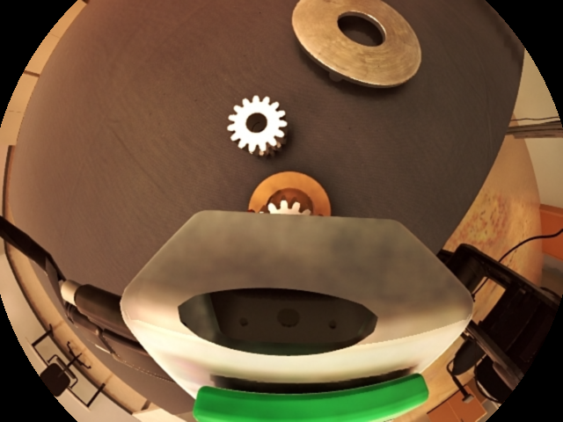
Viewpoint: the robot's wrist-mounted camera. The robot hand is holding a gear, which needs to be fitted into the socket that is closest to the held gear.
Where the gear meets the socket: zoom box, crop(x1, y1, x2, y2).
crop(220, 150, 340, 270)
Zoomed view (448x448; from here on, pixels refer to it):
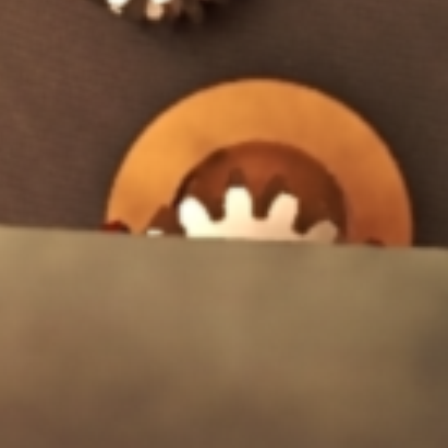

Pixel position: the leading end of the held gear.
(243, 274)

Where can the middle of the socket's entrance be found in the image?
(260, 237)

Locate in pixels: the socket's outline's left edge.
(163, 237)

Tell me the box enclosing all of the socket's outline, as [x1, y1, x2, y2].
[164, 140, 356, 330]

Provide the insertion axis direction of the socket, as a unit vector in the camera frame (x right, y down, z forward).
[0.02, -0.16, 0.99]

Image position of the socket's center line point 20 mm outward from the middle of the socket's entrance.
(261, 255)

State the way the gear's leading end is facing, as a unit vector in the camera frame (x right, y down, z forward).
[0.01, -0.19, 0.98]

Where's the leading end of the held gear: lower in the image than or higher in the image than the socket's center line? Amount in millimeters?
lower, 2.9 mm

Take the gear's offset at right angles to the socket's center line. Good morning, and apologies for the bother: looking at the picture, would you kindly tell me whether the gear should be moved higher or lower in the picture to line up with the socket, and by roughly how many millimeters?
Higher, by 2.9 mm
